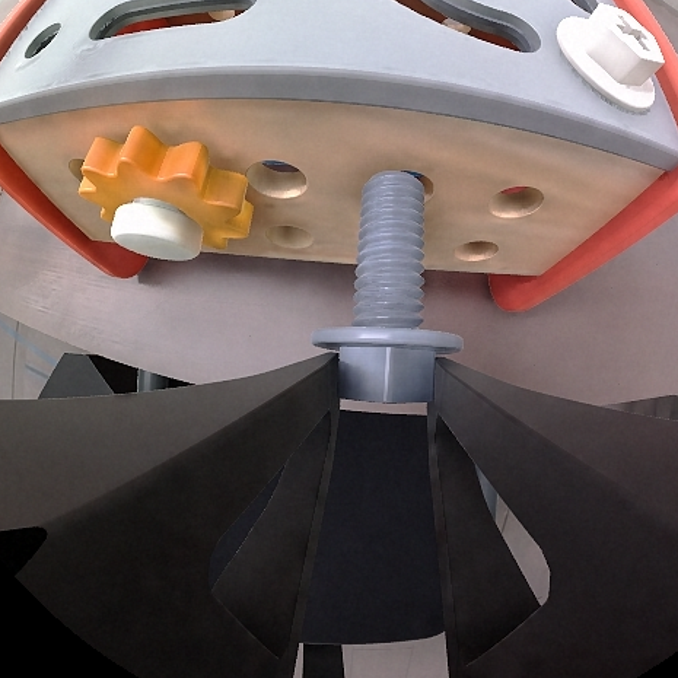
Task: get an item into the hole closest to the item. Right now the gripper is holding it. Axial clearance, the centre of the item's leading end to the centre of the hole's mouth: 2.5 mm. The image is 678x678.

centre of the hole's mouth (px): (402, 190)
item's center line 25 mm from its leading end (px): (391, 278)
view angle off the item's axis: 58.0 degrees
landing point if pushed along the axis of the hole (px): (395, 176)
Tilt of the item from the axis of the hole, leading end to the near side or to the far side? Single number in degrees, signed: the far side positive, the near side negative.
-4.6
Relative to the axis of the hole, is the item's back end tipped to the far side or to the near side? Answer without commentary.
far side
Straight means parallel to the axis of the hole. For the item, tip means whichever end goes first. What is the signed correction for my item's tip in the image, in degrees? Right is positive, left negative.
-1.6°
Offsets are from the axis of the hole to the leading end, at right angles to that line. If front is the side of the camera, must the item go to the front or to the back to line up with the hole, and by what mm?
To the back, 6.2 mm.
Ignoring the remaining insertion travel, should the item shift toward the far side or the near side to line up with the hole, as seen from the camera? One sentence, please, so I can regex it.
It should shift toward the far side.
